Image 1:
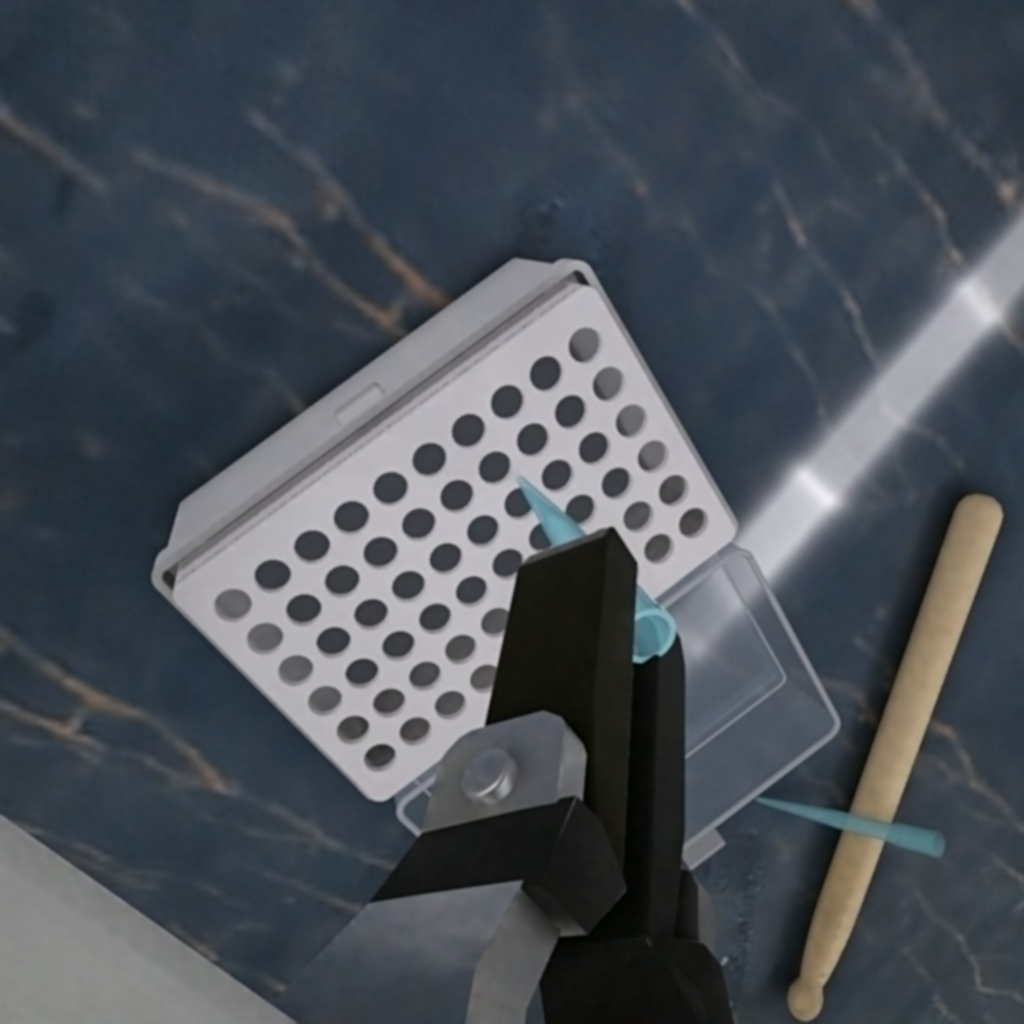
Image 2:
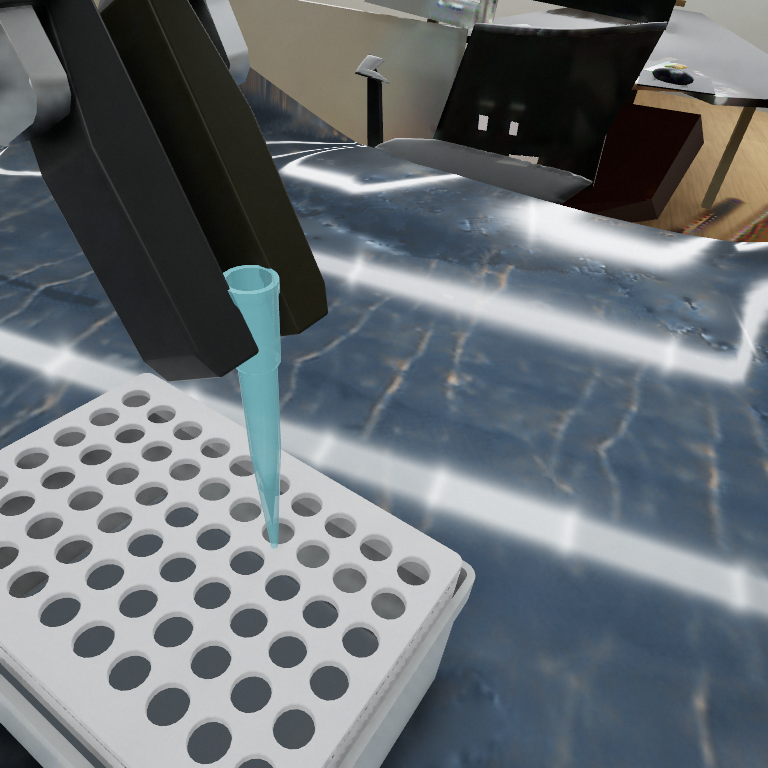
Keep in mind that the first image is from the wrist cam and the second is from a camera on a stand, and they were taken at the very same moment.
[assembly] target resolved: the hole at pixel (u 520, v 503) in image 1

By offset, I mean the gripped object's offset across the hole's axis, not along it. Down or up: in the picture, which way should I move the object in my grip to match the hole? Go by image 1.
down
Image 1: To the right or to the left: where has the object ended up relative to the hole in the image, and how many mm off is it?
To the left, 0.8 mm
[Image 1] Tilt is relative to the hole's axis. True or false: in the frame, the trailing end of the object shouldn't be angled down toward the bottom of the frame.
True
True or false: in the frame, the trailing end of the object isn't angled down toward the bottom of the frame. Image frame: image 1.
False
